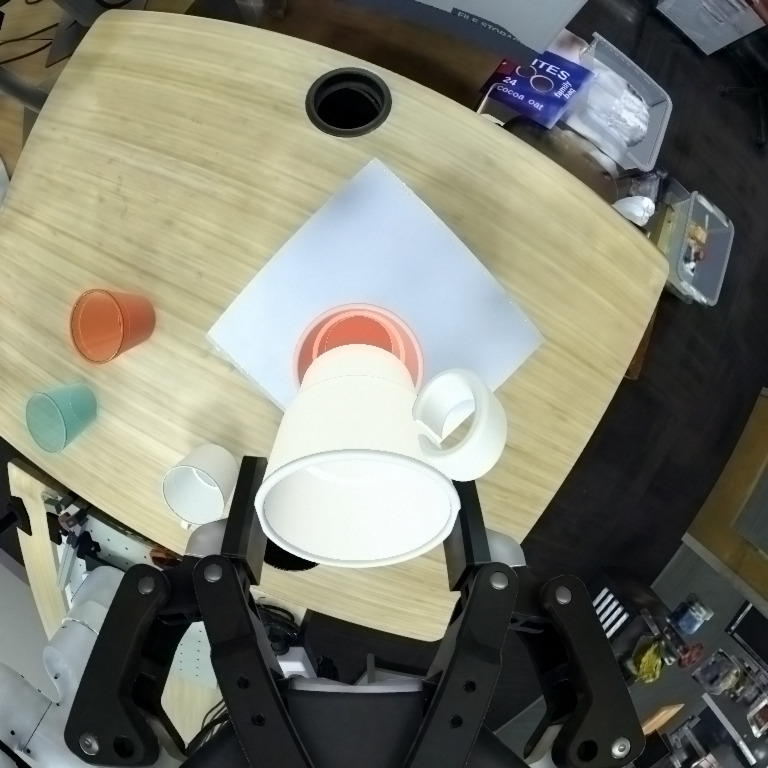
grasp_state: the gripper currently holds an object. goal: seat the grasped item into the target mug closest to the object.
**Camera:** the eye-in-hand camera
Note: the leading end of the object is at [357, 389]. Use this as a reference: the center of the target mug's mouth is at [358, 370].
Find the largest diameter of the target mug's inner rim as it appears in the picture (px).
121 px

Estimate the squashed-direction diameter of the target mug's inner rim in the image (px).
117 px

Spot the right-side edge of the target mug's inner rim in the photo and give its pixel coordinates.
[419, 369]

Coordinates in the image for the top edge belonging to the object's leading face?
[356, 342]

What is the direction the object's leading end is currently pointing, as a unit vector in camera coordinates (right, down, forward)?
[-0.05, -0.60, 0.80]

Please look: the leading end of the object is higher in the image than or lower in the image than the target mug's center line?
Lower

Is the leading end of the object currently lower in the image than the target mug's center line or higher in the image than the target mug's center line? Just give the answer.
Lower

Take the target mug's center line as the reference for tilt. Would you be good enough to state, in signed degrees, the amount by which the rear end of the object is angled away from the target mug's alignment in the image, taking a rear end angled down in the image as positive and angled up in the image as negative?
+22.8°

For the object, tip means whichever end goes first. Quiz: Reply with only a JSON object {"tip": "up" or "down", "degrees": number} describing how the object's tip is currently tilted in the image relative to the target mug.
{"tip": "up", "degrees": 22.8}

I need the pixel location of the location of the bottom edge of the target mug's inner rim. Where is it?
[359, 427]

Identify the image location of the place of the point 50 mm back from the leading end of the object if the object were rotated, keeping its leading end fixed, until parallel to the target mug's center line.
[356, 431]

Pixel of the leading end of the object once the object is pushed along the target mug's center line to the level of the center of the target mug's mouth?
[357, 379]

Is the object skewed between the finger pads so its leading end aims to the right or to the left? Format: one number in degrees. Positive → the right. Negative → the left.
-1.1

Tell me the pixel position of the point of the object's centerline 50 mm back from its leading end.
[357, 482]

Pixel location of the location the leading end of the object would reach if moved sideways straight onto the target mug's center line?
[357, 378]

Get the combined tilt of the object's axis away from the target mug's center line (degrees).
22.8°
